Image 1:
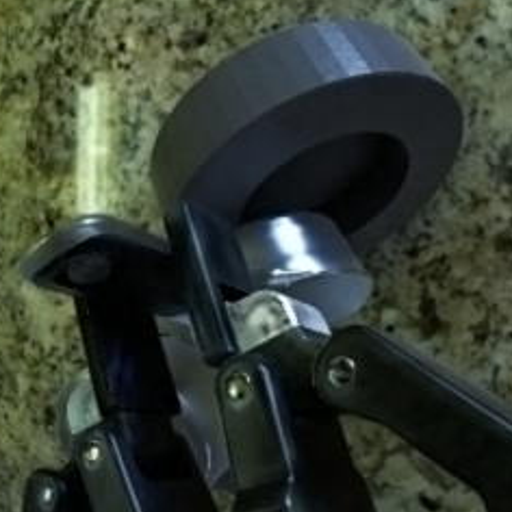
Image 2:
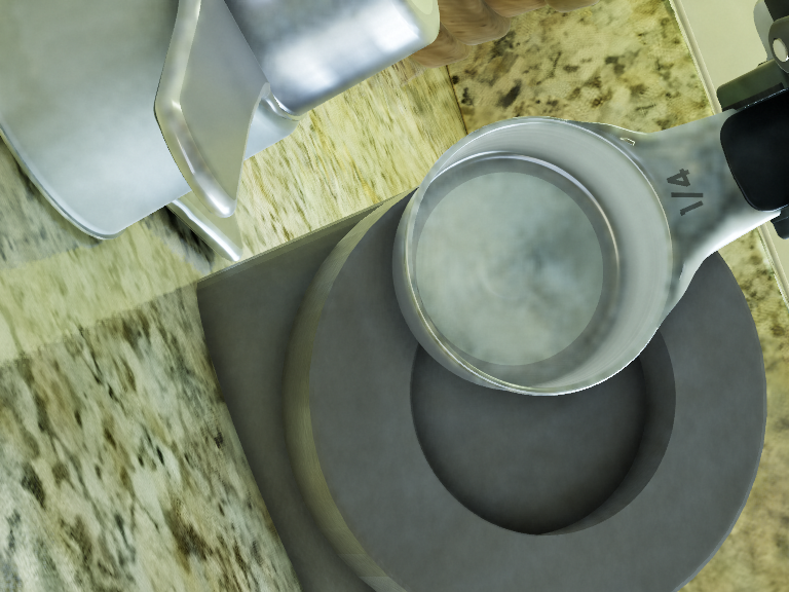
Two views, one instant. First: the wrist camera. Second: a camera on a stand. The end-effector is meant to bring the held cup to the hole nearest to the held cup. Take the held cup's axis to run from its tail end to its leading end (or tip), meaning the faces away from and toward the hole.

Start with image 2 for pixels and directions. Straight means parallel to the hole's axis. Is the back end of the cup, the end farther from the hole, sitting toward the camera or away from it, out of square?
Toward the camera

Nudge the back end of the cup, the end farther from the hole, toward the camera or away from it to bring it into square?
Away from it

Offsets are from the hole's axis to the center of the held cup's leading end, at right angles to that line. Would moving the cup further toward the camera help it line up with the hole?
No

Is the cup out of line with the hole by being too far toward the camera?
Yes

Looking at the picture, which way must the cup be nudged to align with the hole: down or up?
Down

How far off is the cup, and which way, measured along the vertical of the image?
28.9 mm toward the top

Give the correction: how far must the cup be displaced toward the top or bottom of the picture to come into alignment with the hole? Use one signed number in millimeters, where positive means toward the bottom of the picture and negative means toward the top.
+28.9 mm
